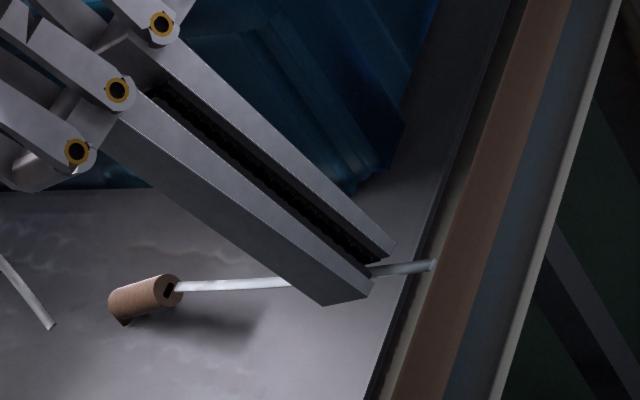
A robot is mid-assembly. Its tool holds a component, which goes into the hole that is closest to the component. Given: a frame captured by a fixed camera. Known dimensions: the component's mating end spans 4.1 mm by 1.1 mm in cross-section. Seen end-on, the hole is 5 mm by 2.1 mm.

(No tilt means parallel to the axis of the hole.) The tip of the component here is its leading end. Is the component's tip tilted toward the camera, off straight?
Yes.

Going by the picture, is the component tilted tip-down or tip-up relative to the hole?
tip-up

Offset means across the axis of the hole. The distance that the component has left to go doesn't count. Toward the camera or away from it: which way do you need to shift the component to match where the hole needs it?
Toward

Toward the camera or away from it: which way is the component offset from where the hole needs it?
Away
